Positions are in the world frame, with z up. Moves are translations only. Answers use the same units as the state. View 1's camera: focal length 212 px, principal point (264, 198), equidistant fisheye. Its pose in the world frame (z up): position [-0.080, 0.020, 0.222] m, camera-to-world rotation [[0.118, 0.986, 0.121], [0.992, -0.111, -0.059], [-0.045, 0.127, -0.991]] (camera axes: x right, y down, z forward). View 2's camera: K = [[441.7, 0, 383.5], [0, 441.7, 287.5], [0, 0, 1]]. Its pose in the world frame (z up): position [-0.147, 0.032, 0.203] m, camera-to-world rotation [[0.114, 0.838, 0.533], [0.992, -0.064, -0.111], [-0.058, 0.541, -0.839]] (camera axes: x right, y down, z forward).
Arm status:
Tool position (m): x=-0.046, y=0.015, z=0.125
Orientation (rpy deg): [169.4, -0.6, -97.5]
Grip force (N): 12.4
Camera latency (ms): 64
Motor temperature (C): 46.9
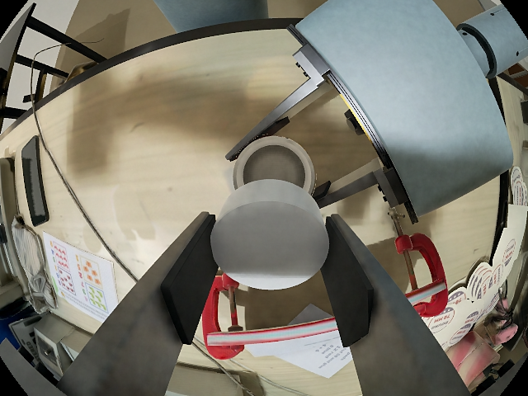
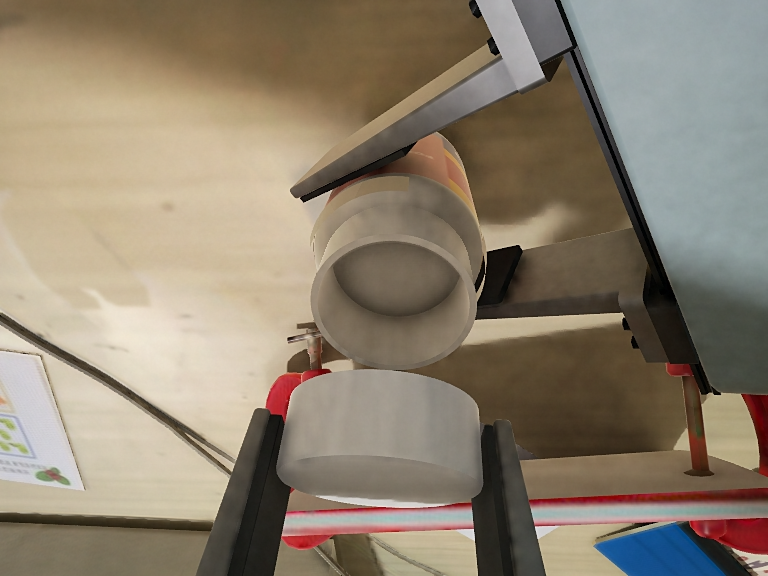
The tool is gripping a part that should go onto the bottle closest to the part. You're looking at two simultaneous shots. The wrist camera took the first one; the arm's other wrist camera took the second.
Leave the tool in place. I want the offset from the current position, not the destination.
x=0.000, y=0.000, z=0.000
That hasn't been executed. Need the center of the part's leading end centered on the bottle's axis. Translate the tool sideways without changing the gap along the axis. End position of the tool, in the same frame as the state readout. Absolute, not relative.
x=-0.070, y=0.020, z=0.125
